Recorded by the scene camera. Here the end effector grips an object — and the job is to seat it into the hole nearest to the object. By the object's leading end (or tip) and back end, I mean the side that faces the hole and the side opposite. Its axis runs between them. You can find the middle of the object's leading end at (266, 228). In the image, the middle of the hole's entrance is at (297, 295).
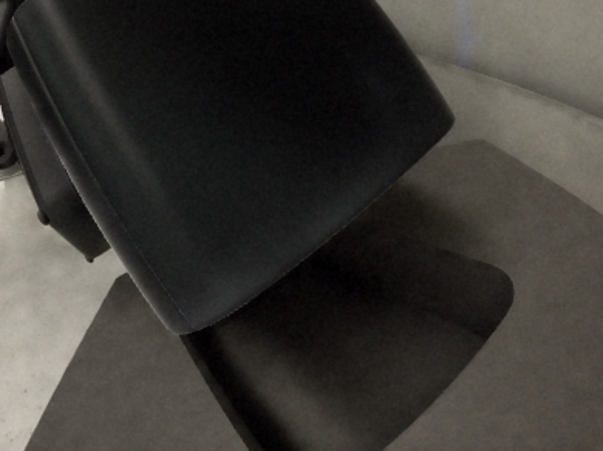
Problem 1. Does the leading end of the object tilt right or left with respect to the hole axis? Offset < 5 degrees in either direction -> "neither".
Right
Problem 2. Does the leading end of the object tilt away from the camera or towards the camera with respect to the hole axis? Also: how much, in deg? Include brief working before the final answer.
If it were straight, the object would be seen about 64° from end-on
It's seen about 83° from end-on
Its back end leans 83 - 64 = 19° away from the camera, so its leading end points towards the camera
Final answer: Towards, 19 degrees
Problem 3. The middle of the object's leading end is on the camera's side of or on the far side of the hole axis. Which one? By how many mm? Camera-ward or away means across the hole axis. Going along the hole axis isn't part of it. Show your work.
Leading end at (266, 228), hole at (297, 295)
Gap along the axis ≈ 17.7 mm
Pushed straight in, it lands at (298, 293)
Its miss has a component of 1.6 px away from the camera
Scale that way ≈ 2.76 px/mm
Offset = 1.6 / 2.76 = 0.6 mm
Final answer: Far side, 0.6 mm
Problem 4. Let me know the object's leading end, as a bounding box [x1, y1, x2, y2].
[160, 105, 478, 355]
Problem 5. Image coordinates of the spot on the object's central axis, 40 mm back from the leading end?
(156, 63)
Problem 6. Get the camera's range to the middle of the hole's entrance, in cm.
8.5 cm
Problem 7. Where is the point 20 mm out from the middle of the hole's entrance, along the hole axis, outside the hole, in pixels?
(260, 220)
